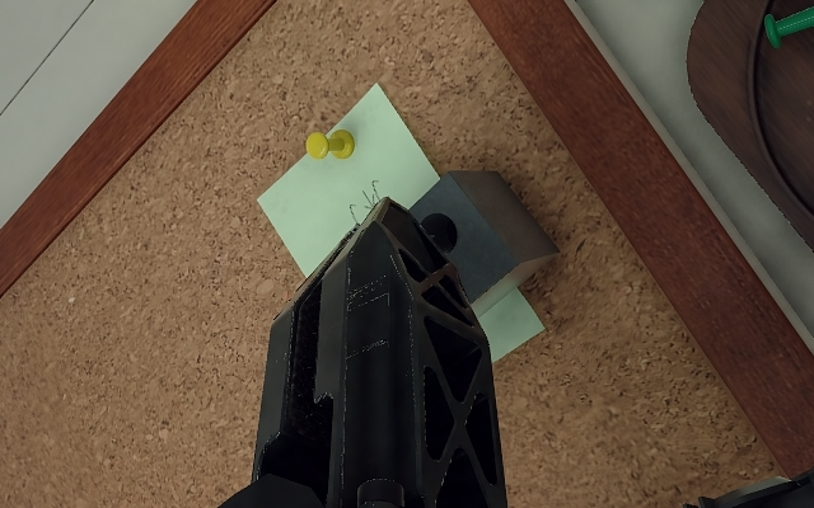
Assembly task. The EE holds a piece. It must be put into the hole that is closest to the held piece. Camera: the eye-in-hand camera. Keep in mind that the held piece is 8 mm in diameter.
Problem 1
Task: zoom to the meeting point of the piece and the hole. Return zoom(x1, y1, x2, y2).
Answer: zoom(350, 180, 480, 310)
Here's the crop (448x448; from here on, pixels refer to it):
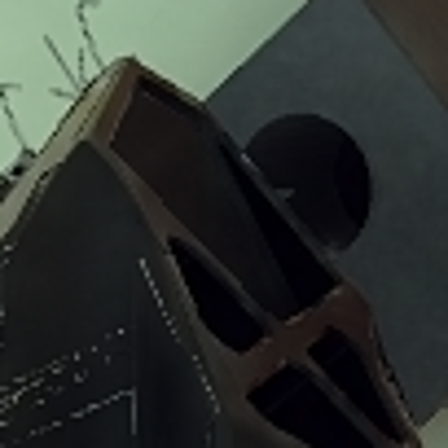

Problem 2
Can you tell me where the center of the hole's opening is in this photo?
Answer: (302, 189)

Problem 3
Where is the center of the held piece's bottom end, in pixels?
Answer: (293, 191)

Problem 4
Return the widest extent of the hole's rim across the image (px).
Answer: 152

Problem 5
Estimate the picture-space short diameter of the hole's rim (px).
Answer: 135

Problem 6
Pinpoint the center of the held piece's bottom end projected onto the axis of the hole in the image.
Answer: (295, 190)

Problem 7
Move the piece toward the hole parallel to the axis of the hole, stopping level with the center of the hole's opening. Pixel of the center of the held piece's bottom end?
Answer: (300, 190)

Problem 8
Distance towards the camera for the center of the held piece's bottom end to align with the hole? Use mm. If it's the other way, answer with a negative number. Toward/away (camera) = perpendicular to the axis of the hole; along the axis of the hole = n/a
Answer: 0

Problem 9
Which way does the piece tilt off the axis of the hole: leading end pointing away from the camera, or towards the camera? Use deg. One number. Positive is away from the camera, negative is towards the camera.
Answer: -6
